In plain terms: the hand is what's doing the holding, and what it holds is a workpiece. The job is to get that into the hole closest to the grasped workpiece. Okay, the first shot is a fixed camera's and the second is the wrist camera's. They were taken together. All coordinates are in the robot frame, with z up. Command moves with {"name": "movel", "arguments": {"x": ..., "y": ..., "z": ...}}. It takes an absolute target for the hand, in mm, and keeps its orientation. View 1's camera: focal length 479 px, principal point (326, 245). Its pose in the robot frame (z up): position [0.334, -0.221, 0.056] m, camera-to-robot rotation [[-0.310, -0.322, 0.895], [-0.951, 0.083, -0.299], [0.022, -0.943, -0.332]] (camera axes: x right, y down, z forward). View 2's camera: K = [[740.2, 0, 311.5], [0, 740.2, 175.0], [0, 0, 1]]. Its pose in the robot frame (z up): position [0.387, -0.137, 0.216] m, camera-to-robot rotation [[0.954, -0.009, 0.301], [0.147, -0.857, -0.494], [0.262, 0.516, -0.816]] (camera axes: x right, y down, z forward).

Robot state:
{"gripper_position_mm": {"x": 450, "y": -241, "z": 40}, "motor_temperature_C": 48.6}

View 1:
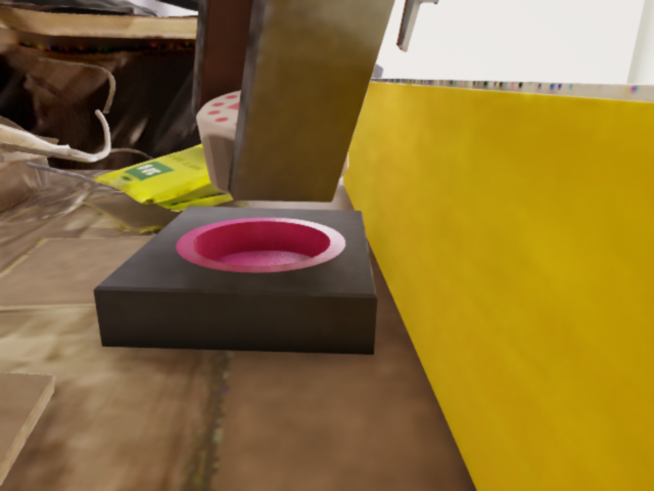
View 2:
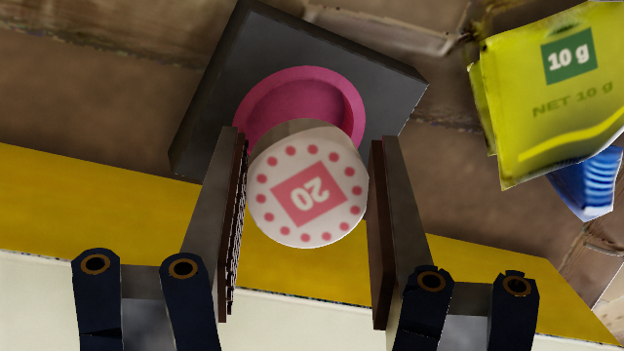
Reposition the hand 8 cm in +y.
{"name": "movel", "arguments": {"x": 450, "y": -161, "z": 40}}
